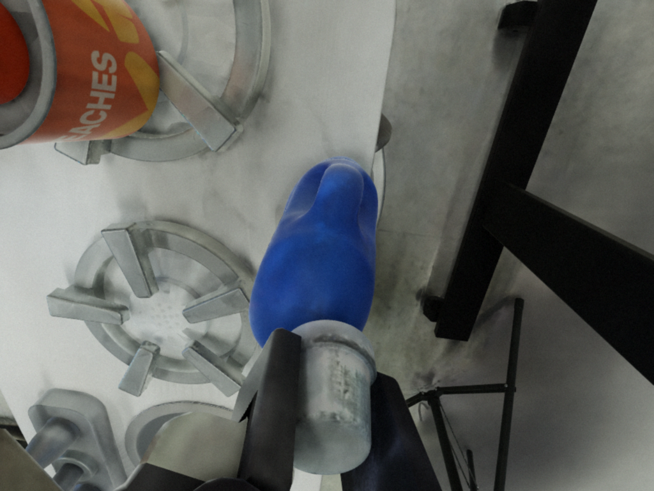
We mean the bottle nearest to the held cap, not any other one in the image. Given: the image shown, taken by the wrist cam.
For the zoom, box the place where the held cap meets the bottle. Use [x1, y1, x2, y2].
[260, 290, 460, 490]
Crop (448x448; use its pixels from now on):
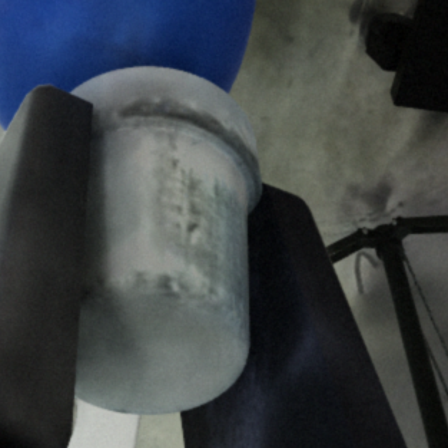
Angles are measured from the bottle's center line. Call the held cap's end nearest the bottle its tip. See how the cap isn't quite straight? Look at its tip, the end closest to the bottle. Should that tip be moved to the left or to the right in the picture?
Right
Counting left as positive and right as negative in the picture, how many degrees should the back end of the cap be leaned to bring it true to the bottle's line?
3°
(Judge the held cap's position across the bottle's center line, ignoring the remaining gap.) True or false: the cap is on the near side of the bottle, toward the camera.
False
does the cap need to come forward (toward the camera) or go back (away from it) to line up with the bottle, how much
forward, 2 mm
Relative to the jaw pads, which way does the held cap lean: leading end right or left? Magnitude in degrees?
1 deg right
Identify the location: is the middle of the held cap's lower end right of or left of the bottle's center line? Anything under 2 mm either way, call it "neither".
right
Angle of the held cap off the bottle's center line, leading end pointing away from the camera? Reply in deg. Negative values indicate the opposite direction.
0
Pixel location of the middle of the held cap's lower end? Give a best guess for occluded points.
(149, 149)
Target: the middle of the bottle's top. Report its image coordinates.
(97, 101)
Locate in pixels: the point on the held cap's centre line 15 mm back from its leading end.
(145, 261)
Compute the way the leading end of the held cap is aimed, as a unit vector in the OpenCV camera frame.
[0.03, -0.43, 0.90]
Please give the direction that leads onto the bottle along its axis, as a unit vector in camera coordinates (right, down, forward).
[0.08, -0.42, 0.90]
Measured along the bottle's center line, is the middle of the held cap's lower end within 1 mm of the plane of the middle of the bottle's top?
no
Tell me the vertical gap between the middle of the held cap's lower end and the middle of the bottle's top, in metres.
0.004
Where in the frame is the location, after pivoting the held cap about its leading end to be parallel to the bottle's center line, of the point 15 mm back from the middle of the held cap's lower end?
(137, 259)
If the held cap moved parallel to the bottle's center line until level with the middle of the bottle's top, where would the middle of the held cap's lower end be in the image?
(152, 124)
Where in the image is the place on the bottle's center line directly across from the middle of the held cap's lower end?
(92, 125)
